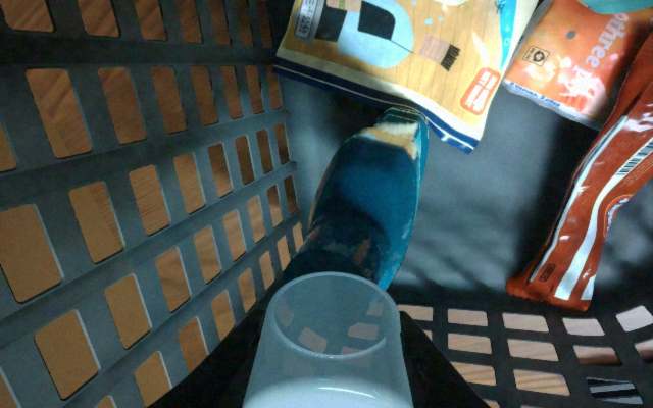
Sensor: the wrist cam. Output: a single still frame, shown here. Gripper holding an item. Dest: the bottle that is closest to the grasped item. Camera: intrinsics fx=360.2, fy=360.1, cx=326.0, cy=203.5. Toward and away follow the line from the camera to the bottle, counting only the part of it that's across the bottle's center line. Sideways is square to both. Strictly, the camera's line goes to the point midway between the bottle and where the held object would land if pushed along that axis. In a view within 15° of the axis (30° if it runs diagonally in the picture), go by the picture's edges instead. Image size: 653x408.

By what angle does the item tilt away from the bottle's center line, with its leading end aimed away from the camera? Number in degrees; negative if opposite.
-7
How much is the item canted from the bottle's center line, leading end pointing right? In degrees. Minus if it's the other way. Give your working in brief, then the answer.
Leading end at [333, 318]
20 mm back along its center line: [329, 398]
If it were straight, that would be at [305, 381]
The difference has a component of 29.4 px right
At about 5.03 px/mm, that's 29.4 / 5.03 = 5.8 mm
Its back end leans asin(5.8 / 20) = 17° that way, so its leading end points left
Final answer: -17
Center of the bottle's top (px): [324, 293]
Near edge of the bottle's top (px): [341, 257]
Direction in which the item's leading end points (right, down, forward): [0.06, -0.54, 0.84]
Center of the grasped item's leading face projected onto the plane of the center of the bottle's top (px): [342, 297]
